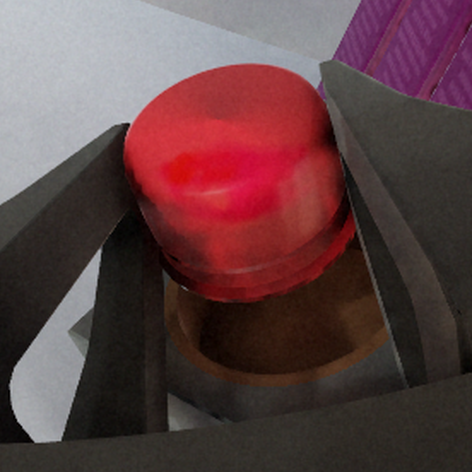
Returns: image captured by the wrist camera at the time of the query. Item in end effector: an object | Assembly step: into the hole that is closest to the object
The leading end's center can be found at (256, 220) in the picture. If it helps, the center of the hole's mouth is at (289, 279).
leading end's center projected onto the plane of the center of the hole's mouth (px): (276, 274)
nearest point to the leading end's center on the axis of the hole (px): (270, 225)
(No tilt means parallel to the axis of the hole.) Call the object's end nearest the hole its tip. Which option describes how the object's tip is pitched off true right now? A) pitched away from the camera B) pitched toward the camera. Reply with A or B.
A
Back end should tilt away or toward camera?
away
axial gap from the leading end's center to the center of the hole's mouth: 13 mm
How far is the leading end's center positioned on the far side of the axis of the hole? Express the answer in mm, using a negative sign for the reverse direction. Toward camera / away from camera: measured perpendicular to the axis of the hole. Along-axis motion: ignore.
2
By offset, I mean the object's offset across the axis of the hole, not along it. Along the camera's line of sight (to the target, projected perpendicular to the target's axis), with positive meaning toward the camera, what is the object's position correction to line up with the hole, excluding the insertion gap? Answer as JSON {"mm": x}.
{"mm": 2}
